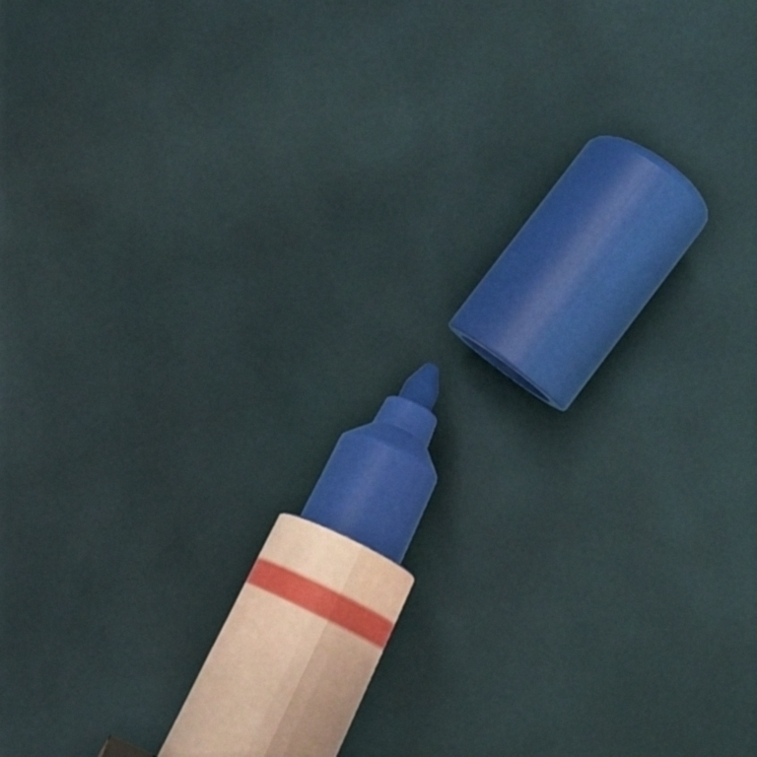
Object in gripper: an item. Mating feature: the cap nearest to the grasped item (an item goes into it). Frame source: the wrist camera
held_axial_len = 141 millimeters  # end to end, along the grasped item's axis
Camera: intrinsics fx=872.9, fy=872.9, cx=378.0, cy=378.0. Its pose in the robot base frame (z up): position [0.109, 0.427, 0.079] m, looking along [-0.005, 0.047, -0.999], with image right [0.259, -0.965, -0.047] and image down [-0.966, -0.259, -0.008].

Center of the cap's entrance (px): (504,368)
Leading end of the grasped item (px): (433,365)
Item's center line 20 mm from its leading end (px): (366,504)
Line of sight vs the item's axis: 71°
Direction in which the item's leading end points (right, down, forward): [0.42, -0.86, 0.29]
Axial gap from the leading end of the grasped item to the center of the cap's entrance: 5 mm
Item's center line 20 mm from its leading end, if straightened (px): (339,488)
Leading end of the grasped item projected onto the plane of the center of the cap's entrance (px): (458,331)
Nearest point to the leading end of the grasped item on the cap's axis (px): (479,401)
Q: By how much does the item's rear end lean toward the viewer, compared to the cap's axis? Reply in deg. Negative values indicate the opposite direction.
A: 18
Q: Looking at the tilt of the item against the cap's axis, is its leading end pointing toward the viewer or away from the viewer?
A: Away
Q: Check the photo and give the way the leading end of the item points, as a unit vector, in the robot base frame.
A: [0.94, -0.17, -0.31]
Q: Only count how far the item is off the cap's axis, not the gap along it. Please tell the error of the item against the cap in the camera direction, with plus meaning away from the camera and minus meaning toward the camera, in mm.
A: -3 mm
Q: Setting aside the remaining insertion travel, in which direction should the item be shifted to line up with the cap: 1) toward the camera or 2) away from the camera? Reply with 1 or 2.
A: 2
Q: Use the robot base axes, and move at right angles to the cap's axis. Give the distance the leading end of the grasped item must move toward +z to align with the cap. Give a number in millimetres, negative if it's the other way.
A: -2
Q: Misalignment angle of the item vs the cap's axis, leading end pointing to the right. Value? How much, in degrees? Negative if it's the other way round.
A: -12
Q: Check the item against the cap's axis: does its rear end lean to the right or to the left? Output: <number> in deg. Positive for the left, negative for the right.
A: -12
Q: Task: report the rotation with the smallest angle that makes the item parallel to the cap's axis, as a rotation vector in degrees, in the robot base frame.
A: [-7, -17, -11]
